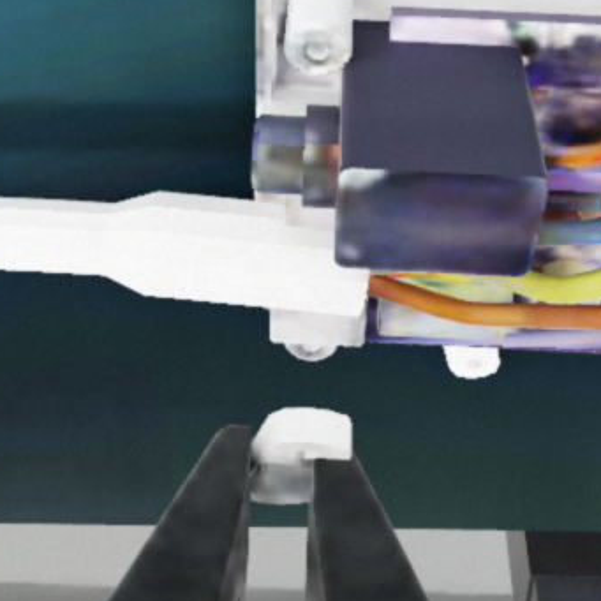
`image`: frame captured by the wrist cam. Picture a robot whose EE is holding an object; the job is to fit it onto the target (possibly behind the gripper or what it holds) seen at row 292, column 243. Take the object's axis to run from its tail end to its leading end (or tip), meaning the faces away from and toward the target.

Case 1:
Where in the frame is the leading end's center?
(292, 443)
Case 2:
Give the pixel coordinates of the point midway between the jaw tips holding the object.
(280, 476)
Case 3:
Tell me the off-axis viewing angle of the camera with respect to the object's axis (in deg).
72.9°
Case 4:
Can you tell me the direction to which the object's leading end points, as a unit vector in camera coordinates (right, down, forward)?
[0.03, -0.78, 0.62]
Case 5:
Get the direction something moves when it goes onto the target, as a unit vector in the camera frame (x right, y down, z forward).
[0.04, -0.60, 0.80]
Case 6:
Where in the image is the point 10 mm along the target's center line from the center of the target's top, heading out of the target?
(234, 368)
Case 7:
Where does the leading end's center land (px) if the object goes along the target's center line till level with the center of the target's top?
(301, 300)
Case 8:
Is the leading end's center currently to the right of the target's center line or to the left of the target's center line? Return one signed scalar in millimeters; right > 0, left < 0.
6.5
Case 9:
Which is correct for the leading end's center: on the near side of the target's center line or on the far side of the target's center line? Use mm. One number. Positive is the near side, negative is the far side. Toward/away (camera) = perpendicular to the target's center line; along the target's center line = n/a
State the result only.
-0.5
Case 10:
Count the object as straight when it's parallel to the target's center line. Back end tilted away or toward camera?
away
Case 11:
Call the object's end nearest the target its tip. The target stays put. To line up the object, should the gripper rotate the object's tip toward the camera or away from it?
Rotate the tip 14.3° away from the camera.
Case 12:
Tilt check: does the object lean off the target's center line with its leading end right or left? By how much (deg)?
Left, 1.3°
